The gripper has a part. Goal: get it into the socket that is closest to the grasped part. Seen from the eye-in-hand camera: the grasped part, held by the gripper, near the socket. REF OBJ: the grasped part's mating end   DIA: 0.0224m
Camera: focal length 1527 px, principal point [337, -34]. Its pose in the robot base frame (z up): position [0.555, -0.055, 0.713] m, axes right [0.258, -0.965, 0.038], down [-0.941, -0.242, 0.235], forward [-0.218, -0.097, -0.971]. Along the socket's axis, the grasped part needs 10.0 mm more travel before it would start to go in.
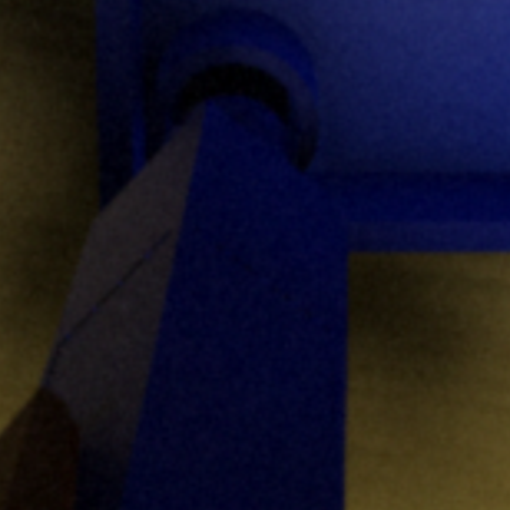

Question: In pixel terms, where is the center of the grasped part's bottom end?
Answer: [232, 145]
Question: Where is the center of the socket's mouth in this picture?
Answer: [232, 127]
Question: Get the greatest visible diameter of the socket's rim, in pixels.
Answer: 135
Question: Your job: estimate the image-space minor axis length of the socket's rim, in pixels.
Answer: 126
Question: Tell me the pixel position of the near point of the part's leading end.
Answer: [236, 92]
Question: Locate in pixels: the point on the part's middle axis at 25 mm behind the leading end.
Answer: [220, 217]
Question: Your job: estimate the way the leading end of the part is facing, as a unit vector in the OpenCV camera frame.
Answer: [0.01, -0.35, 0.94]
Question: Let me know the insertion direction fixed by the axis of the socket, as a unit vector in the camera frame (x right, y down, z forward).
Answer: [-0.04, -0.24, 0.97]
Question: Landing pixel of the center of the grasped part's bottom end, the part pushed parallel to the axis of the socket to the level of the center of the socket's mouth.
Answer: [233, 126]
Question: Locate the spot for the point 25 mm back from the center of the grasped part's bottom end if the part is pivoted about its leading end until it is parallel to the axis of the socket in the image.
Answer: [227, 199]
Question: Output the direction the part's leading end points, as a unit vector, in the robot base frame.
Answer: [0.13, -0.02, -0.99]
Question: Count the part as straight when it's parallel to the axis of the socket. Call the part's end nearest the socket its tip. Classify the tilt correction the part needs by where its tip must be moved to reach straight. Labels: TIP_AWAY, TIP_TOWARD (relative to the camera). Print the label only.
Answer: TIP_AWAY
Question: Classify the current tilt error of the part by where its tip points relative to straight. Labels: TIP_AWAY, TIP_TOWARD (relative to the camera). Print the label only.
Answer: TIP_TOWARD
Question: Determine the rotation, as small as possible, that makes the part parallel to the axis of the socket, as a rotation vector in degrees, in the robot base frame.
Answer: [1, 8, 0]
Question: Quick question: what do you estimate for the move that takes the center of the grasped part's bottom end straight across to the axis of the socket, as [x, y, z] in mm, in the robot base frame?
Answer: [-0.3, 0.1, 0.0]
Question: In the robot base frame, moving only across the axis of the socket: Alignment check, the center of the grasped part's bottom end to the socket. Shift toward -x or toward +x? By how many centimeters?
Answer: 0.03 cm -x
